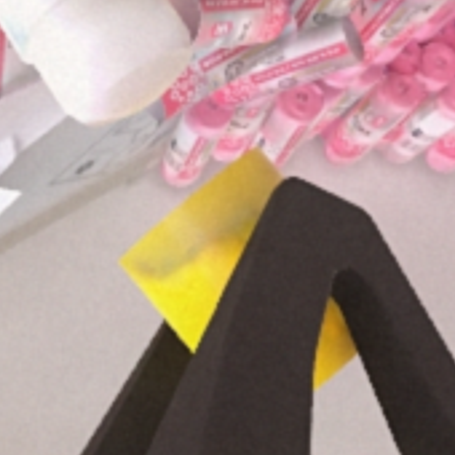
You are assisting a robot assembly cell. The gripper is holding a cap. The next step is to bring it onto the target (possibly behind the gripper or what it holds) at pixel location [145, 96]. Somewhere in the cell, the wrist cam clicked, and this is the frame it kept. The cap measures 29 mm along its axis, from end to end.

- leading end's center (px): (188, 203)
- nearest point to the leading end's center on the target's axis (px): (206, 184)
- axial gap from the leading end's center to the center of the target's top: 15.1 mm
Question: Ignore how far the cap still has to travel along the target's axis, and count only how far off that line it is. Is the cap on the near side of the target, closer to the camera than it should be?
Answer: No
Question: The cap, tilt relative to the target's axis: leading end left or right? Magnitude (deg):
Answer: left, 5 degrees
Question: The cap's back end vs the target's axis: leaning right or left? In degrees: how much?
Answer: right, 5 degrees
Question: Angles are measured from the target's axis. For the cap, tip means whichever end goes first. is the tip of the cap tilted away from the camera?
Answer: no
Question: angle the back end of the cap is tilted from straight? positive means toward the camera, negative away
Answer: -6°
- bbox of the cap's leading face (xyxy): [119, 145, 257, 261]
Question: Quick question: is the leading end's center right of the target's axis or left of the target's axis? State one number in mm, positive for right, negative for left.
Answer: -3.6
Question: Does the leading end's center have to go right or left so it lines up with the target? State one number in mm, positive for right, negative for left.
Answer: 3.6
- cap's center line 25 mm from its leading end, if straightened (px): (290, 352)
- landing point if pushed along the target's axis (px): (130, 119)
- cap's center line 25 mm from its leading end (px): (303, 341)
